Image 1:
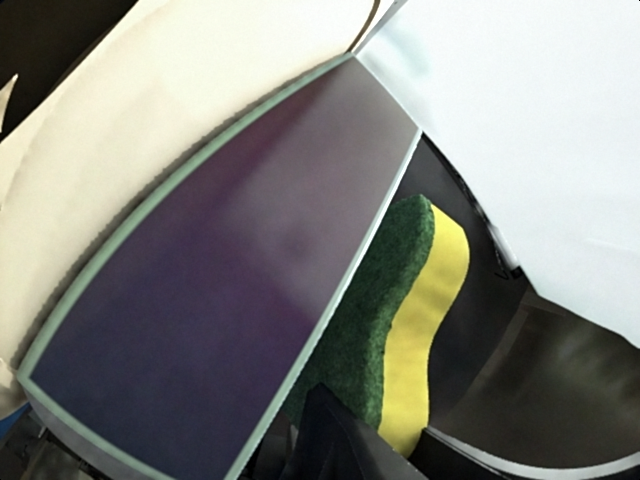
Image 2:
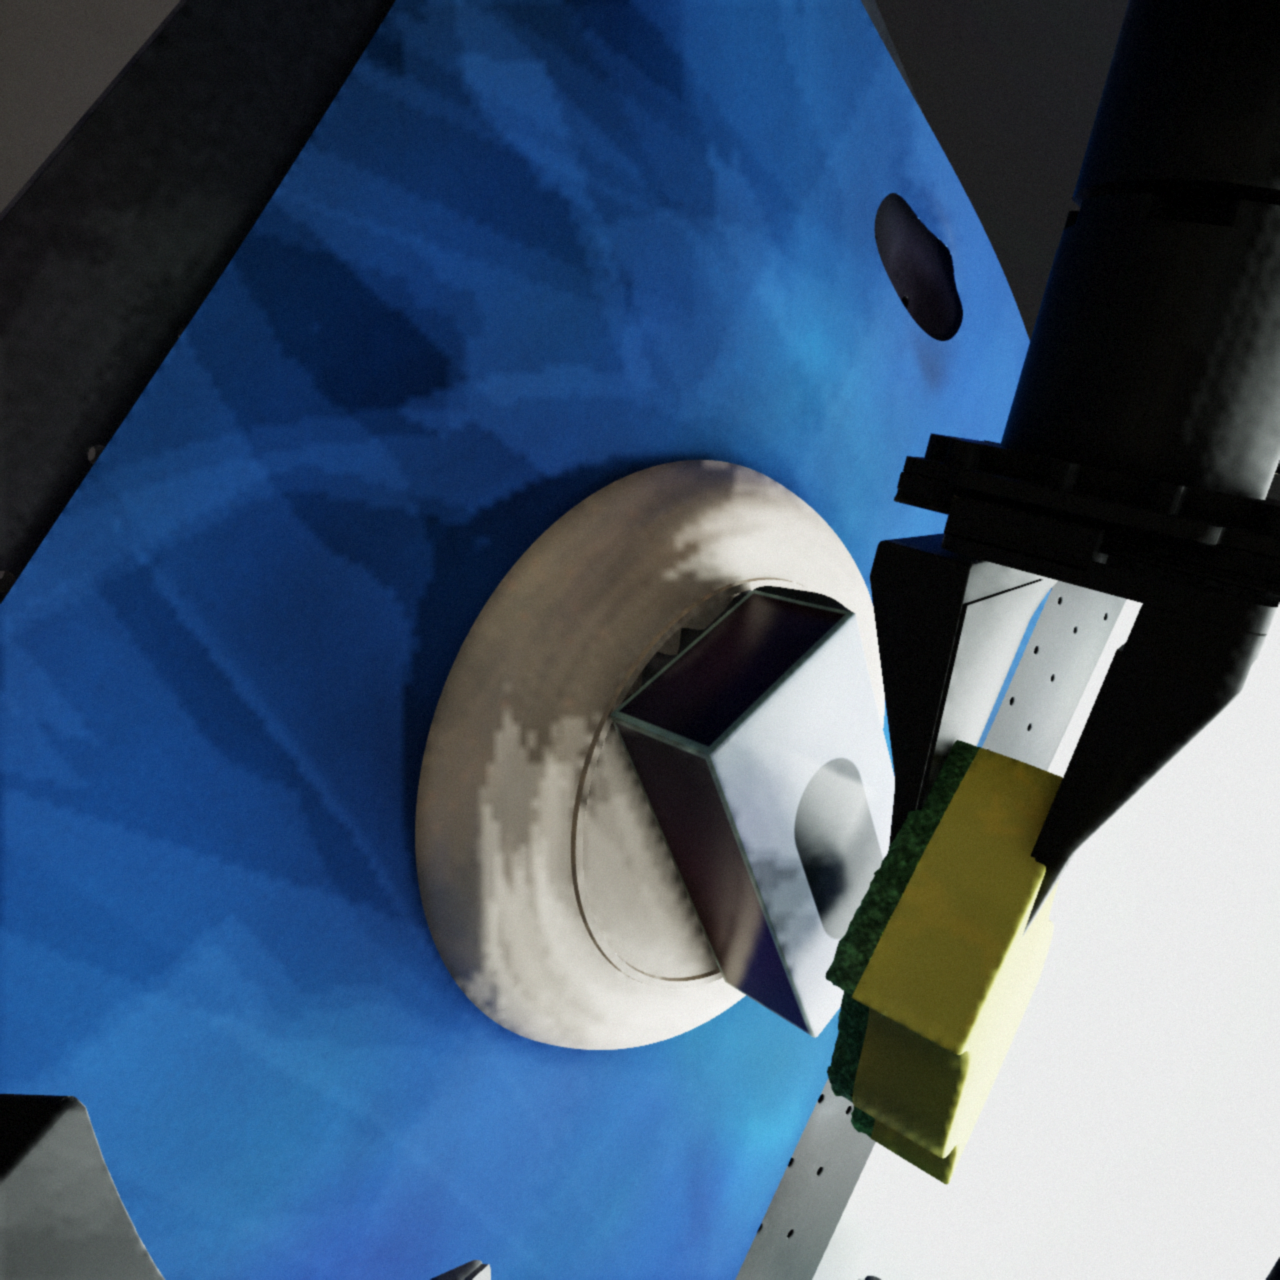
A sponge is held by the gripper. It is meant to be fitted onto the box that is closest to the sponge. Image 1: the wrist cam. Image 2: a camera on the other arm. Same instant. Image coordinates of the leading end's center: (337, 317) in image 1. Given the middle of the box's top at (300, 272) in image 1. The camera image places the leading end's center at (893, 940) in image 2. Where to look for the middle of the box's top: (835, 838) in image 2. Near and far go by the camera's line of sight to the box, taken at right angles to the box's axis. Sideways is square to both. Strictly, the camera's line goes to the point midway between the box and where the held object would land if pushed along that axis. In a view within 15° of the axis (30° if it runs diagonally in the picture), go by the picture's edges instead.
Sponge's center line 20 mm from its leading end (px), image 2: (970, 979)
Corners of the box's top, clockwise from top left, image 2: (709, 755), (859, 610), (927, 898), (815, 1041)
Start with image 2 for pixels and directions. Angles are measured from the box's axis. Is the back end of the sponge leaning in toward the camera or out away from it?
away
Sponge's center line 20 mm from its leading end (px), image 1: (375, 331)
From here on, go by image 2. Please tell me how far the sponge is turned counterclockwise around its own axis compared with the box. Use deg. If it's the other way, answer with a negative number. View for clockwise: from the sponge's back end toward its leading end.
7.3
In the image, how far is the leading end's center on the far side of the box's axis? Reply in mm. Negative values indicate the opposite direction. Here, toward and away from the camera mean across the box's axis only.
-5.9
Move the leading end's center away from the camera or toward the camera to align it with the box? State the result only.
Away
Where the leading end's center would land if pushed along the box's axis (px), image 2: (799, 893)
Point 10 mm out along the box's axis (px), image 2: (865, 851)
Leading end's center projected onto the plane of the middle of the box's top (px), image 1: (281, 270)
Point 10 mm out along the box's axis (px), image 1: (323, 292)
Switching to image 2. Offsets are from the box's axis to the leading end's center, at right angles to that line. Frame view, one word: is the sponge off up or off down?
down
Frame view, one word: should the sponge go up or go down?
up
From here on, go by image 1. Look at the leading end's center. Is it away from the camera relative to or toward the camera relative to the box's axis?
Away
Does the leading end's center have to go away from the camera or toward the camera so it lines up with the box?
Toward
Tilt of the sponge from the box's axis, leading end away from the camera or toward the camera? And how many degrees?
1.8 deg away
